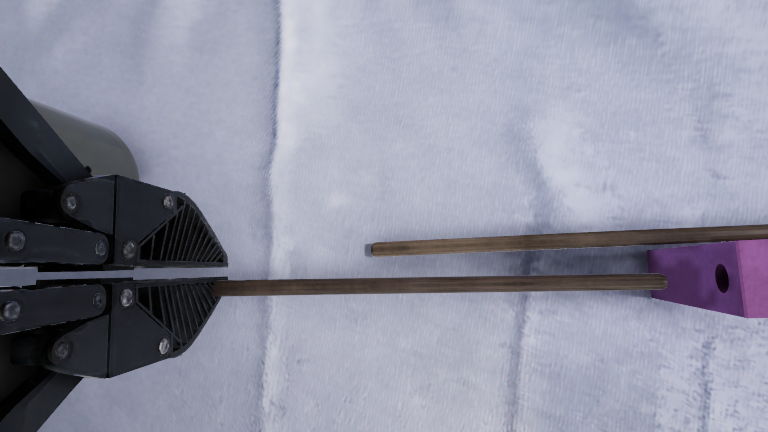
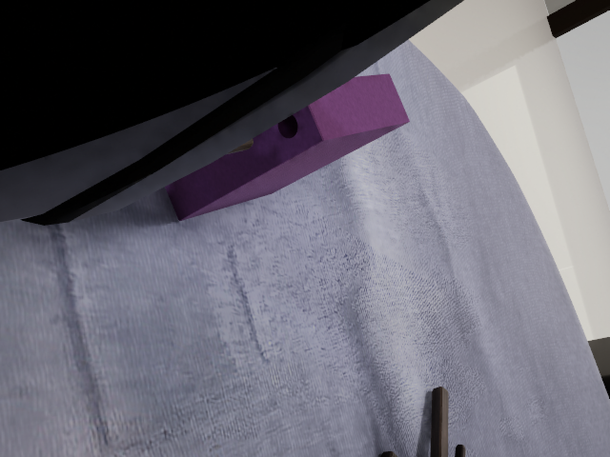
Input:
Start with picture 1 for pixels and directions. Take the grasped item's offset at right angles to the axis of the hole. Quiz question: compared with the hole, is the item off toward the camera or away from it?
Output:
Away from it
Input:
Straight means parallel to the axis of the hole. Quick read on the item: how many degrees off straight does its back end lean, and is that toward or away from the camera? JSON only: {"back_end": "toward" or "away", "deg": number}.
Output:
{"back_end": "away", "deg": 6}
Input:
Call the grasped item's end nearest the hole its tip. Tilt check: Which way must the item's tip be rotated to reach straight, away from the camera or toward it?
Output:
The tip must be rotated 6° away from the camera.
